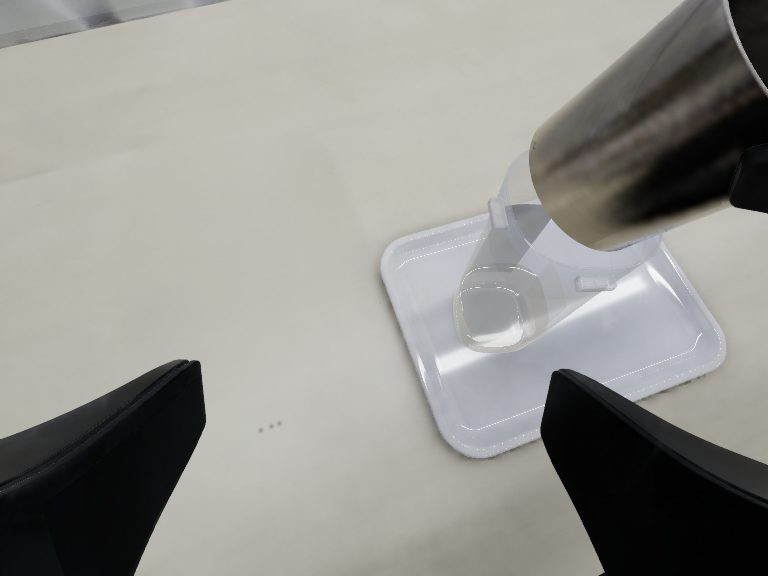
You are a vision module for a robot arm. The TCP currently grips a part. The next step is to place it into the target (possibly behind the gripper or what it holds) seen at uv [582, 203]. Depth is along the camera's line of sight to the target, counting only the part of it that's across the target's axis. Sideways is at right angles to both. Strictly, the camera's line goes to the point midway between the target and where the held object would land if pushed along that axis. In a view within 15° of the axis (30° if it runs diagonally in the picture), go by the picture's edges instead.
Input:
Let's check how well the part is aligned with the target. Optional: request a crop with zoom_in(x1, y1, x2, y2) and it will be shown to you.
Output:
zoom_in(358, 0, 768, 410)
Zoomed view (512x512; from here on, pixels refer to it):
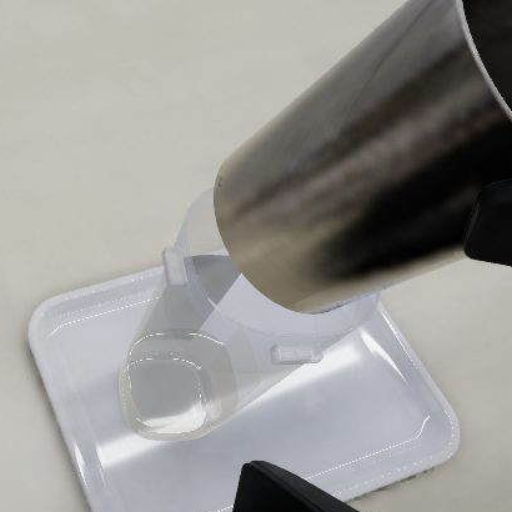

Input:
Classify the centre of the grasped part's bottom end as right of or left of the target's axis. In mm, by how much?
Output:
Left, 3.6 mm

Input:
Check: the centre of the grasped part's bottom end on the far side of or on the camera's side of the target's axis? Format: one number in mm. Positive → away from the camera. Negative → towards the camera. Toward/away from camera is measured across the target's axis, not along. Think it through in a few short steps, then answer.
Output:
Leading end at [290, 225], target at [279, 254]
Gap along the axis ≈ 18.6 mm
Pushed straight in, it lands at [267, 254]
Its miss has a component of 6.8 px towards the camera
Scale that way ≈ 1.96 px/mm
Offset = 6.8 / 1.96 = 3.5 mm
Answer: -3.5

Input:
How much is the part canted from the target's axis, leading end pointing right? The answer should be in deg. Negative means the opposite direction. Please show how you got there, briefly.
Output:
Leading end at [290, 225]
50 mm back along its center line: [429, 141]
If it were straight, that would be at [377, 113]
The difference has a component of 60.0 px right
At about 3.7 px/mm, that's 60.0 / 3.7 = 16.2 mm
Its tail end leans asin(16.2 / 50) = 19° that way, so its leading end points left
Answer: -19
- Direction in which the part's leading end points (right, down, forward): [-0.35, 0.24, 0.90]
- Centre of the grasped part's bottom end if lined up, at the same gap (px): [303, 224]
